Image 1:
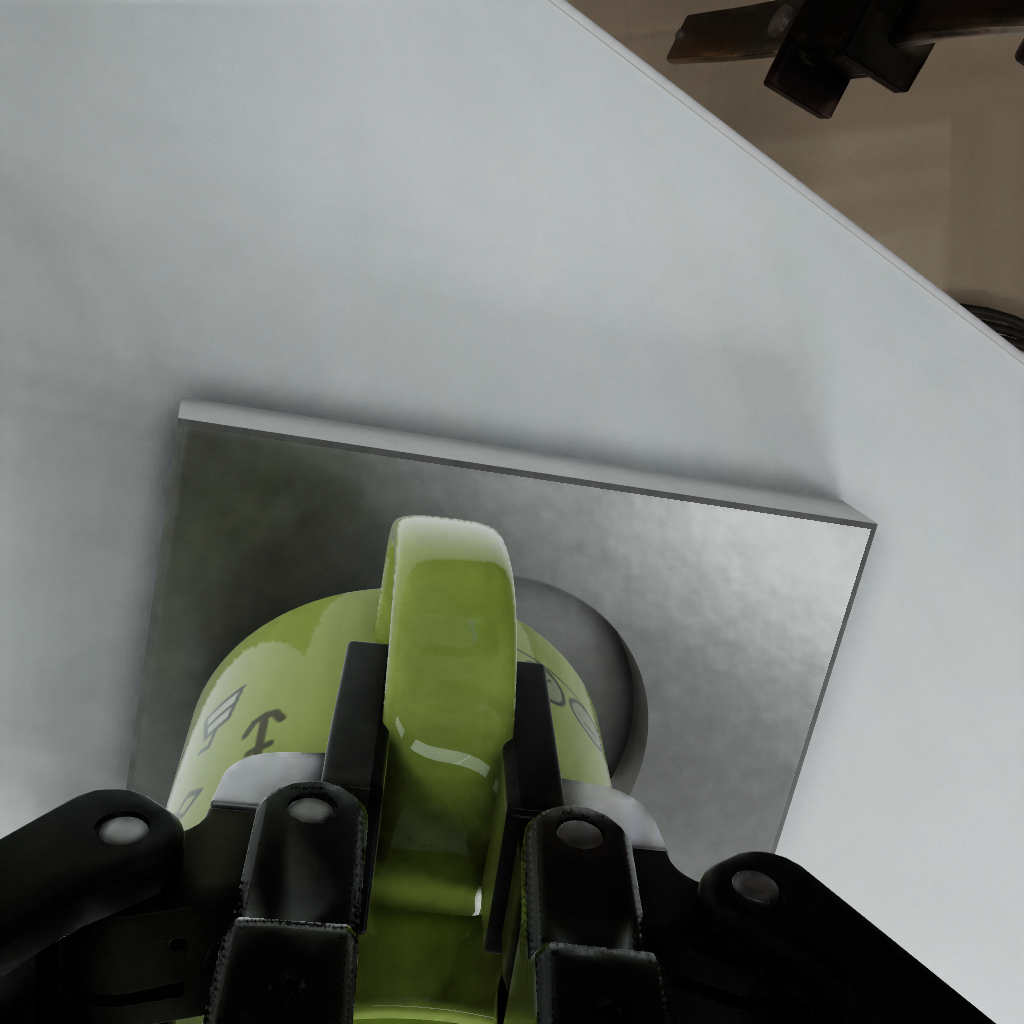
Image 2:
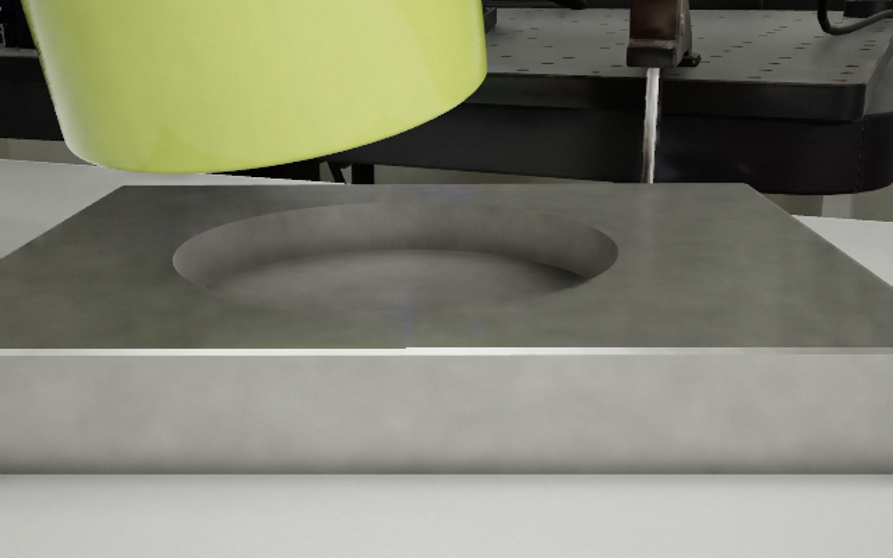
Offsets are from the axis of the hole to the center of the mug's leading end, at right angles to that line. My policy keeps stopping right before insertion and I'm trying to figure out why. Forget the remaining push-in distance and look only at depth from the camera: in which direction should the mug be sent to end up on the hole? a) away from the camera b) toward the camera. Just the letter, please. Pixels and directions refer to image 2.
b
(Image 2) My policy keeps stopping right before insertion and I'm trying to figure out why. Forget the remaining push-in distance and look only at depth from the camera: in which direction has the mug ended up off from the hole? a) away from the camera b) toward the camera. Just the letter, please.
a
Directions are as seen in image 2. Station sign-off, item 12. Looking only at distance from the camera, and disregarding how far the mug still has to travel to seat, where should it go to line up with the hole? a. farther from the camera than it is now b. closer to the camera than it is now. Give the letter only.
b
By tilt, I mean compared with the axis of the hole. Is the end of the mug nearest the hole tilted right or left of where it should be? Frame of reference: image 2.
right
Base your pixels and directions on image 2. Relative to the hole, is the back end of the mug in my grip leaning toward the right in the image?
No
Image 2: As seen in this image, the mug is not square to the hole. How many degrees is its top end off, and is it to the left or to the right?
8 degrees, to the left
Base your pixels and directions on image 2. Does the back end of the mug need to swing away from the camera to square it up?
Yes
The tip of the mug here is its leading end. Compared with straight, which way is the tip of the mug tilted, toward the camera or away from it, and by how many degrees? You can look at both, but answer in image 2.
Away from the camera, 11°
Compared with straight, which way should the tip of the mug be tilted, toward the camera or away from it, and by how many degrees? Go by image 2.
Toward the camera, 11°
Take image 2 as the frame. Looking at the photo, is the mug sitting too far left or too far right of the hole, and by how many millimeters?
Too far left, 22 mm
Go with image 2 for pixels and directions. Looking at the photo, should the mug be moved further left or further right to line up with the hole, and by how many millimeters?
Further right, 22 mm
